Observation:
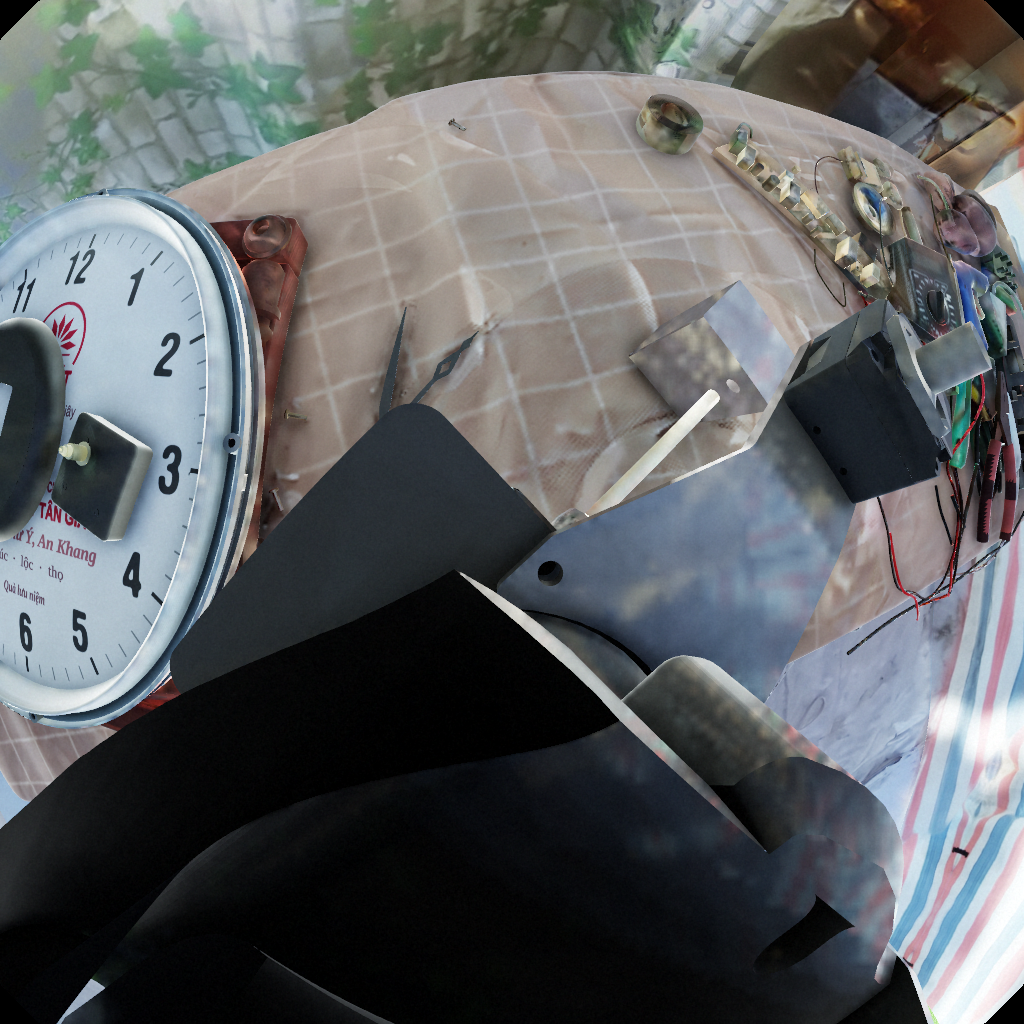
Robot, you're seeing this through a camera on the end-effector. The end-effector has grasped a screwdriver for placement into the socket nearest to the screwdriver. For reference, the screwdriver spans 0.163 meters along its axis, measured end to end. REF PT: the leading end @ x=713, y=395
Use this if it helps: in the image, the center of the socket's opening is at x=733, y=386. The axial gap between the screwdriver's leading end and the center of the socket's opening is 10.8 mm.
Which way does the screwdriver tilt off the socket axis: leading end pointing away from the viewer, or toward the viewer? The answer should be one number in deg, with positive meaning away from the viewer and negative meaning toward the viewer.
+7.3
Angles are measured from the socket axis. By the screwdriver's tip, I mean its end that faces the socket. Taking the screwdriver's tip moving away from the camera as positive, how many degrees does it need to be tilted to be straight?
-7.3°
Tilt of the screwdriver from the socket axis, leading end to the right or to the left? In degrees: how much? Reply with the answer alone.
0.7° left
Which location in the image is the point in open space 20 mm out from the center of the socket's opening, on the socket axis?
x=707, y=414
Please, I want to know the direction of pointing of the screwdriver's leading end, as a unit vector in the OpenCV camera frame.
[0.70, -0.68, 0.21]
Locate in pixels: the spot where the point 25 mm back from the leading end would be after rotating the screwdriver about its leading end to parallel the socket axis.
x=679, y=433
